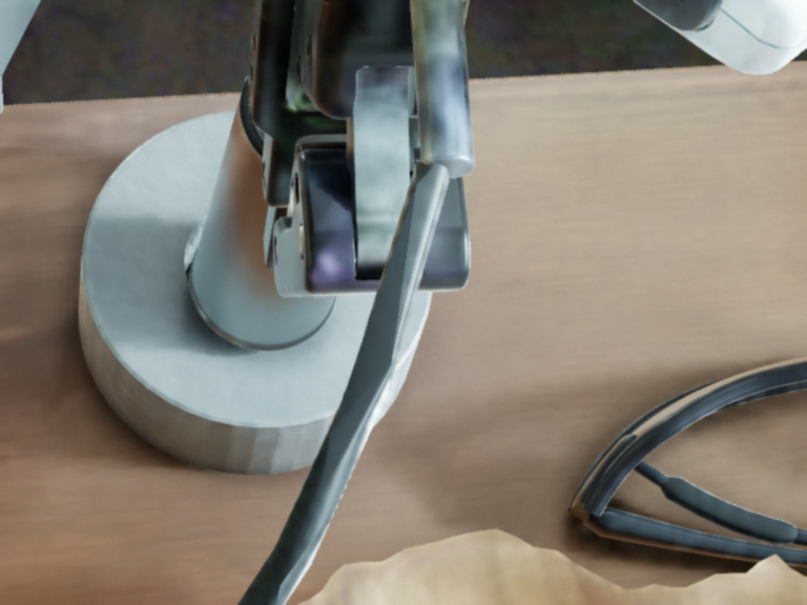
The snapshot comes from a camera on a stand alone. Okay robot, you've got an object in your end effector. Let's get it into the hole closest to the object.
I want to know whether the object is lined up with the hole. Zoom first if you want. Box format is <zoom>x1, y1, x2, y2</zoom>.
<zoom>130, 80, 480, 430</zoom>
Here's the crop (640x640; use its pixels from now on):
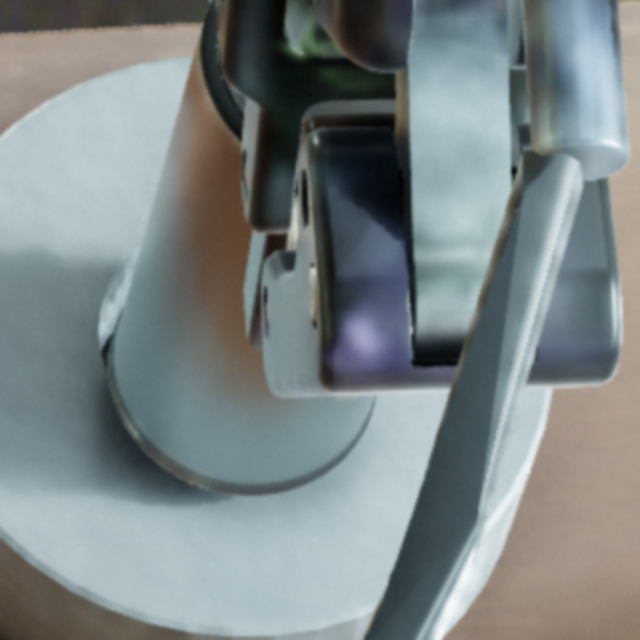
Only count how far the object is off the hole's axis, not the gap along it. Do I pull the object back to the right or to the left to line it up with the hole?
left
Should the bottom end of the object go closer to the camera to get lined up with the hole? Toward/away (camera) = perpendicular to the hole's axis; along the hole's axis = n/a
No
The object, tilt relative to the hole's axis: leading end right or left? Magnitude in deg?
3° left
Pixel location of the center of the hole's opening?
(235, 335)
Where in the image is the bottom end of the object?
(242, 373)
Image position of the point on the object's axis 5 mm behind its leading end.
(248, 355)
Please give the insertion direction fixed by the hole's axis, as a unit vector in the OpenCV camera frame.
[-0.13, 0.42, 0.90]
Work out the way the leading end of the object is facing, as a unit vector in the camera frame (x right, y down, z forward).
[-0.19, 0.42, 0.89]
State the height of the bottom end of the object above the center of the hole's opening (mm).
4.3
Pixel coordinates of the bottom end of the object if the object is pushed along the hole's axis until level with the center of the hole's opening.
(239, 388)
